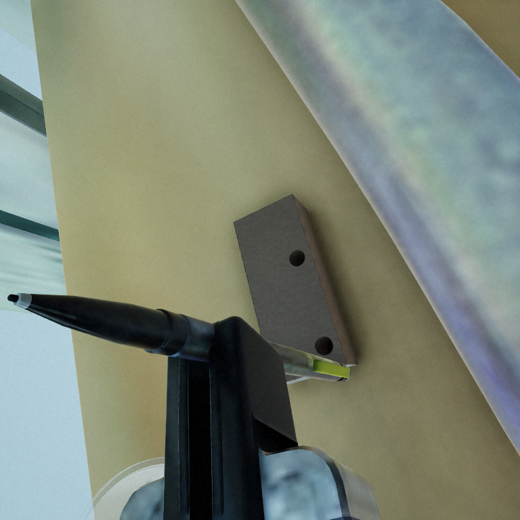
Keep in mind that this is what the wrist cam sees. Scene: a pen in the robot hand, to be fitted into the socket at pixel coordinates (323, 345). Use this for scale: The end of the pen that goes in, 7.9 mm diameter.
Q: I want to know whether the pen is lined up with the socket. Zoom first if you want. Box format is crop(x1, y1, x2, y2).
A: crop(290, 330, 410, 450)
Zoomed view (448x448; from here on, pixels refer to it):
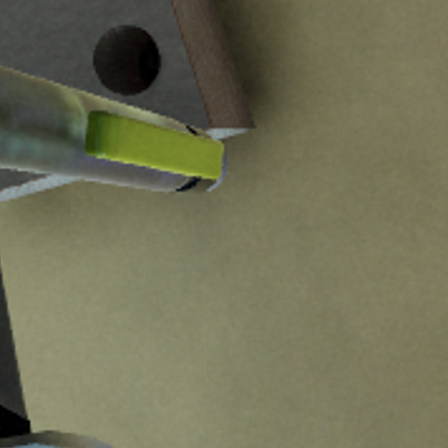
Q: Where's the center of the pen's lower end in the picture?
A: (202, 163)
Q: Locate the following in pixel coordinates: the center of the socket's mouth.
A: (126, 59)
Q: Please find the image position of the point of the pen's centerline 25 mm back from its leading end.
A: (139, 149)
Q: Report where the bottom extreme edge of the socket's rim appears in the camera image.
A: (126, 96)
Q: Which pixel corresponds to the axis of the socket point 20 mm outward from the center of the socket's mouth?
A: (76, 53)
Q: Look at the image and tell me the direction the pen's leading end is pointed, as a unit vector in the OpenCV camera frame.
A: [0.45, 0.31, 0.84]
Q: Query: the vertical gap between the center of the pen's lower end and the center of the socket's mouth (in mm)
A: 8.5 mm
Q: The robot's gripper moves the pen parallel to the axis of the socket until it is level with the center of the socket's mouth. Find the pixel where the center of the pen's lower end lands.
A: (219, 161)
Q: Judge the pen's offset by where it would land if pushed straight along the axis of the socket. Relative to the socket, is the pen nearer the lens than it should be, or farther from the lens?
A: Nearer
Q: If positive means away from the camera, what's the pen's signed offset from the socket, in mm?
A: -11.9 mm
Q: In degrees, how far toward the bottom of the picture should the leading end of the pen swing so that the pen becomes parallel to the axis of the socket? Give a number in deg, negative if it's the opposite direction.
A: -5
